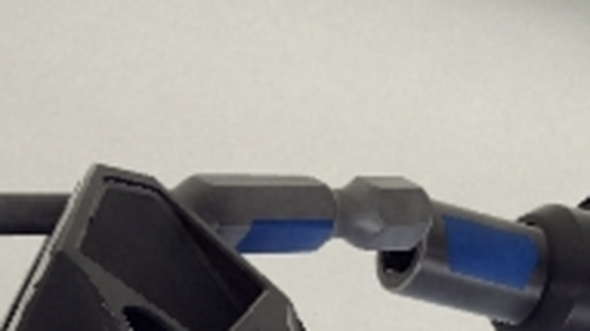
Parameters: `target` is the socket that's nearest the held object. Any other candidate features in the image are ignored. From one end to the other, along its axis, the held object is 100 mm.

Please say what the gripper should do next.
Swing the held object's tail end 11.6° up in the image and 14.7° farther from the camera, pivoting on its leading end. Shift the held object 3 mm down in the image and 8 mm farther from the camera. Then push it straight in.
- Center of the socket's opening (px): (400, 243)
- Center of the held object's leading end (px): (413, 213)
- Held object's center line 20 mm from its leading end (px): (247, 213)
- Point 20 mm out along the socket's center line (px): (221, 195)
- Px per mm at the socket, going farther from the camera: 4.7
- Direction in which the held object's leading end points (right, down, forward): [0.73, 0.03, 0.68]
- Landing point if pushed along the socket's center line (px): (446, 222)
